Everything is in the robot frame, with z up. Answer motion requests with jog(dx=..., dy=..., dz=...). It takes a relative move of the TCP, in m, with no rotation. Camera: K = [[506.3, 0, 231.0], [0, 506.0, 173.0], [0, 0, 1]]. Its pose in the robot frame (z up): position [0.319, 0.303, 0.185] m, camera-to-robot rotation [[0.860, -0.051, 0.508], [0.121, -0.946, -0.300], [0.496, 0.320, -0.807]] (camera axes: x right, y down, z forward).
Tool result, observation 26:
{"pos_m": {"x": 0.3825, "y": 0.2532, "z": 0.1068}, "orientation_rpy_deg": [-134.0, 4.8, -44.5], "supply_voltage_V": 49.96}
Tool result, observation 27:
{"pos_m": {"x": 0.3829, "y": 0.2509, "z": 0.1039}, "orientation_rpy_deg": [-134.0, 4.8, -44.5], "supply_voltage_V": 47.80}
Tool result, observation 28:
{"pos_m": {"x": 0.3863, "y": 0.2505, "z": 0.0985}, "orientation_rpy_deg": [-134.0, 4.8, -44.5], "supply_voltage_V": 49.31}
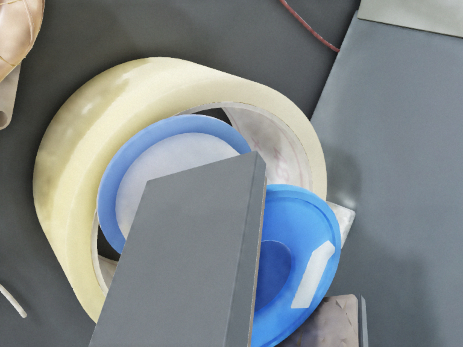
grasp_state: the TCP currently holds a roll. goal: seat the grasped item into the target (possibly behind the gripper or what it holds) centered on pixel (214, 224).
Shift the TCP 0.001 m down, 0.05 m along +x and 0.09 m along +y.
jog(dx=0.0500, dy=0.0900, dz=-0.0010)
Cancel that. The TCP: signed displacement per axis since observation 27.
{"x": 0.0034, "y": -0.0004, "z": -0.0054}
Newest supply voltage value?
49.31 V
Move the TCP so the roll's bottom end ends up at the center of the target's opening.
jog(dx=0.0176, dy=-0.0155, dz=-0.0075)
